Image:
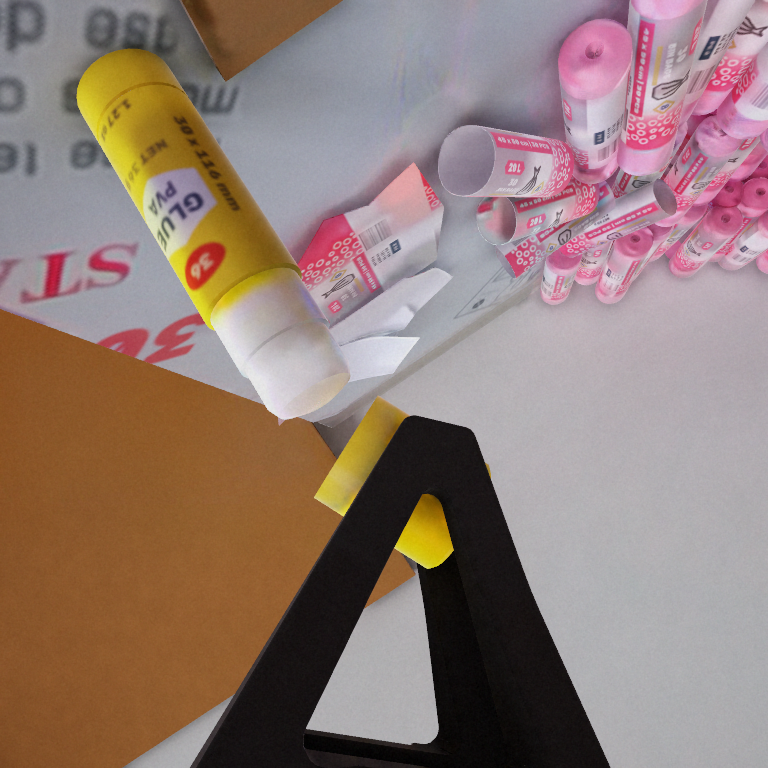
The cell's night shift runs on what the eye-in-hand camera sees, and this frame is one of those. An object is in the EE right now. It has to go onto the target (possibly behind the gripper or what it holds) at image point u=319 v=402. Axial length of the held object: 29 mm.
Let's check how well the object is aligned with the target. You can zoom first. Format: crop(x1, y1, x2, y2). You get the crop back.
crop(230, 330, 490, 590)
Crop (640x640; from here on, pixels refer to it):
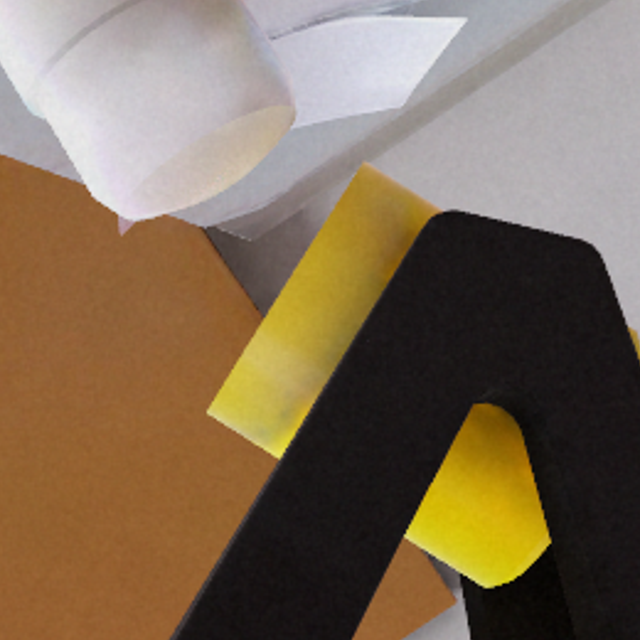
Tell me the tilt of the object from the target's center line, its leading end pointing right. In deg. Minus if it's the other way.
-26
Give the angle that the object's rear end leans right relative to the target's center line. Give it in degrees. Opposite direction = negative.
26
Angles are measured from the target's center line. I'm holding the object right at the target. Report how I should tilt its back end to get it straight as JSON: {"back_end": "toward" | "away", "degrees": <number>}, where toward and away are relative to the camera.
{"back_end": "toward", "degrees": 9}
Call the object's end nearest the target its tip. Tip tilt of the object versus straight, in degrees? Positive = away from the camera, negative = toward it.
-9°
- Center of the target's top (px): [220, 177]
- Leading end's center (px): [286, 285]
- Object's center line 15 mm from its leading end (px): [431, 376]
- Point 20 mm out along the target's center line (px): [339, 366]
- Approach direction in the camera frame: [-0.54, -0.81, 0.22]
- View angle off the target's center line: 76 deg
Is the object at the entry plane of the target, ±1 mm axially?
No
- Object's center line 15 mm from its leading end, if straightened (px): [378, 432]
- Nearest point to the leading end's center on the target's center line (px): [287, 284]
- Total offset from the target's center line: 0.2 mm
